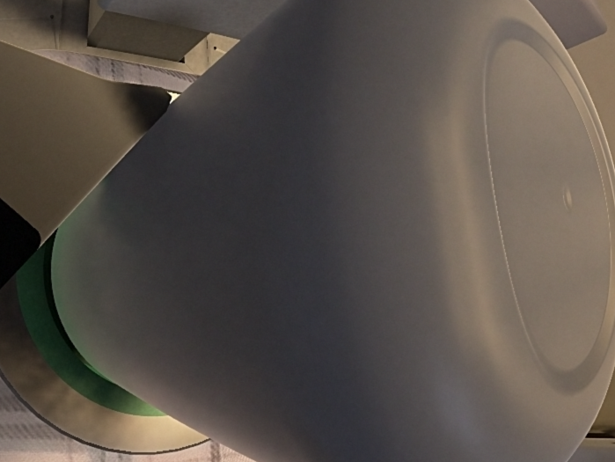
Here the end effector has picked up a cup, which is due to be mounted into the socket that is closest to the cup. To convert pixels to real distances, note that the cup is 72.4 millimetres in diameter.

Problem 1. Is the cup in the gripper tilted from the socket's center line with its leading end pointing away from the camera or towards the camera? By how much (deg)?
Away, 3.7 degrees
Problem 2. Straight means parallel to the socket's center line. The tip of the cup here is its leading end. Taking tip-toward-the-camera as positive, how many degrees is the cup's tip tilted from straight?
-3.7 degrees
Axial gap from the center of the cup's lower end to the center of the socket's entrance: 9.5 mm
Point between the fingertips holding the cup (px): (284, 235)
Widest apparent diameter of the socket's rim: 245 px
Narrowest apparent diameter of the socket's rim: 225 px
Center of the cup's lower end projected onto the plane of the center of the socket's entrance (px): (166, 271)
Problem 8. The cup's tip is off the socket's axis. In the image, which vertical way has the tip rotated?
Down
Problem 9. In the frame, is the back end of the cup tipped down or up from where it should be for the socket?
up
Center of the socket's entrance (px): (168, 269)
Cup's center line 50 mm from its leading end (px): (286, 257)
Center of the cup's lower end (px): (180, 271)
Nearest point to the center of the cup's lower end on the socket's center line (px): (183, 269)
